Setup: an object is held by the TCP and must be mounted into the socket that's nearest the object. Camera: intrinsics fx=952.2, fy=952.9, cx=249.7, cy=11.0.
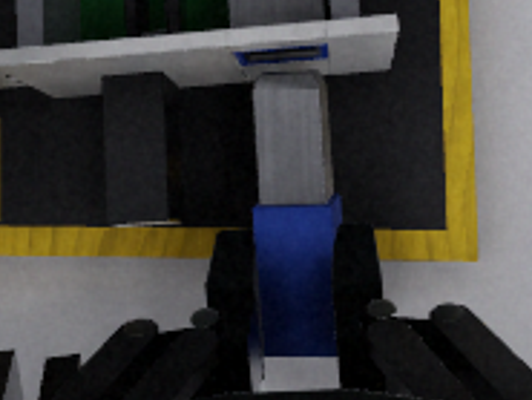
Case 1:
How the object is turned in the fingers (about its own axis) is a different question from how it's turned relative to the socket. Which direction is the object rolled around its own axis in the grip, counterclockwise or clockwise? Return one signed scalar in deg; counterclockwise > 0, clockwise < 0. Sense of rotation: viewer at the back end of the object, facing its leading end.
8

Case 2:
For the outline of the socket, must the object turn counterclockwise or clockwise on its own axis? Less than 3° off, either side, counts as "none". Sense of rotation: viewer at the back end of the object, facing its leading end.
Clockwise

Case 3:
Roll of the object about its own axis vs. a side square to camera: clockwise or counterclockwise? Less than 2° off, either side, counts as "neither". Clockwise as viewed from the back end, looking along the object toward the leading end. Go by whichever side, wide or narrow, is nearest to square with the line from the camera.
Counterclockwise

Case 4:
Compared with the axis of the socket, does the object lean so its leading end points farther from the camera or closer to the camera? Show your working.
If it were straight, the object would be seen about 80° from end-on
It's seen about 93° from end-on
Its back end leans 93 - 80 = 13° farther from the camera, so its leading end points closer to the camera
So: Closer
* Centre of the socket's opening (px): [281, 55]
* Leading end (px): [288, 71]
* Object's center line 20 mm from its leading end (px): [296, 183]
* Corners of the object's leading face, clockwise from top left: [254, 74], [263, 72], [322, 68], [315, 71]
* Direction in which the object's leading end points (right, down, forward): [-0.07, -1.00, 0.02]
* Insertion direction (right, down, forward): [-0.07, -0.97, 0.24]
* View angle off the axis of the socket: 79°
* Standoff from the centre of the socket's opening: 3.7 mm
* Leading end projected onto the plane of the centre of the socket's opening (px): [287, 51]
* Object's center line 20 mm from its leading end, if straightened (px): [297, 184]
